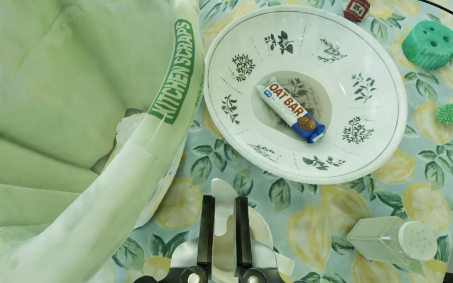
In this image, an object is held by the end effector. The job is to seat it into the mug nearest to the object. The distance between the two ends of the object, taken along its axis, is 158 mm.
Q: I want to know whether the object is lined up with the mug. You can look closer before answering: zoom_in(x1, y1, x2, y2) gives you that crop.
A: zoom_in(120, 113, 290, 283)
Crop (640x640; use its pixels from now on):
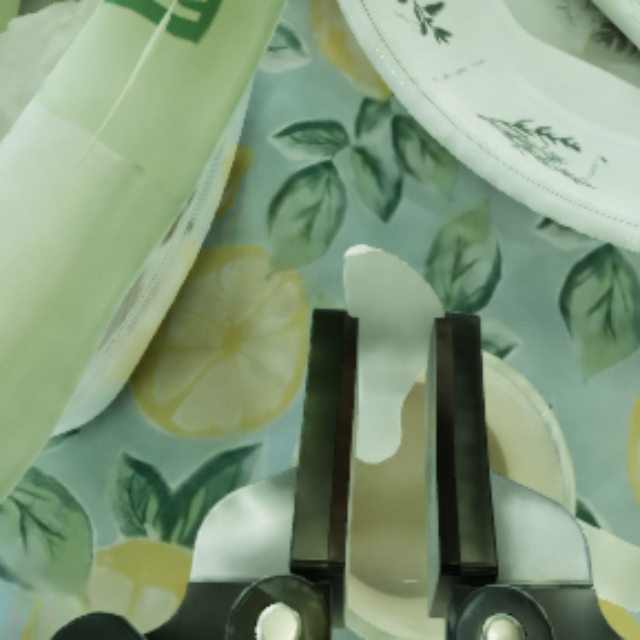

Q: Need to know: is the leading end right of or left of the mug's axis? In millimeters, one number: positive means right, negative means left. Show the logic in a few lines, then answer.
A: Leading end at (372, 459), mug at (434, 487)
Gap along the axis ≈ 8.9 mm
Pushed straight in, it lands at (371, 459)
Its miss has a component of 62.7 px left
Scale that way ≈ 3.5 px/mm
Offset = 62.7 / 3.5 = 17.9 mm
Final answer: -17.9

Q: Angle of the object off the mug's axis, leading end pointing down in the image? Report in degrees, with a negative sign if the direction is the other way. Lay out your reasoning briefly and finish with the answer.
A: Leading end at (372, 459)
50 mm back along its center line: (376, 424)
If it were straight, that would be at (376, 455)
The difference has a component of 32.0 px up in the image
At about 4.73 px/mm, that's 32.0 / 4.73 = 6.8 mm
Its back end leans asin(6.8 / 50) = 8° that way, so its leading end points down in the image
Final answer: 8

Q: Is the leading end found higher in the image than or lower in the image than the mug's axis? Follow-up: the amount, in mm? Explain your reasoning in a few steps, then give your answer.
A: Leading end at (372, 459), mug at (434, 487)
Gap along the axis ≈ 8.9 mm
Pushed straight in, it lands at (371, 459)
Its miss has a component of 28.0 px up in the image
Scale that way ≈ 3.81 px/mm
Offset = 28.0 / 3.81 = 7.3 mm
Final answer: 7.3 mm higher
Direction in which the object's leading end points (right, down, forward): [-0.05, 0.51, 0.86]
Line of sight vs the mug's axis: 5 deg
